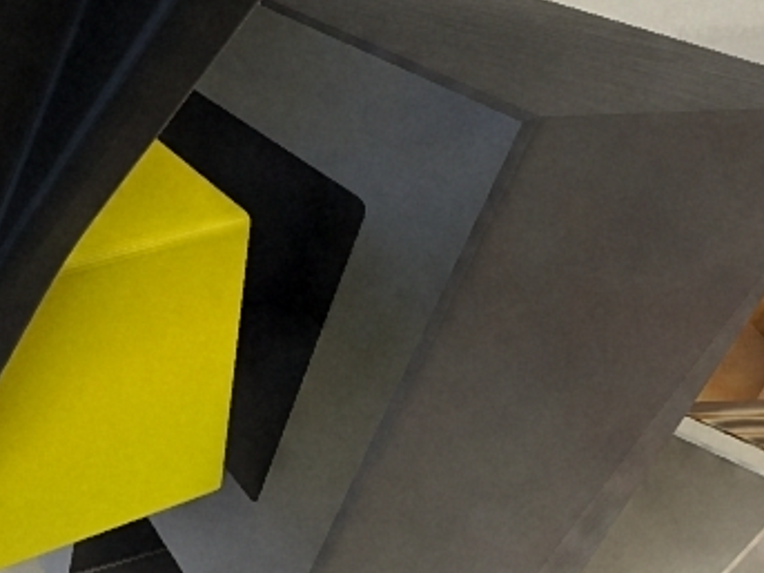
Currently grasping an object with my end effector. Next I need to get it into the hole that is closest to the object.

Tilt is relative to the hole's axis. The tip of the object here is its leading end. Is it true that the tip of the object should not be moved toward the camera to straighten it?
Yes
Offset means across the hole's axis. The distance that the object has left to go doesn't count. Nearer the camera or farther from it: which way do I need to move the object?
Nearer the camera.
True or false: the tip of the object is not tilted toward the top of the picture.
False
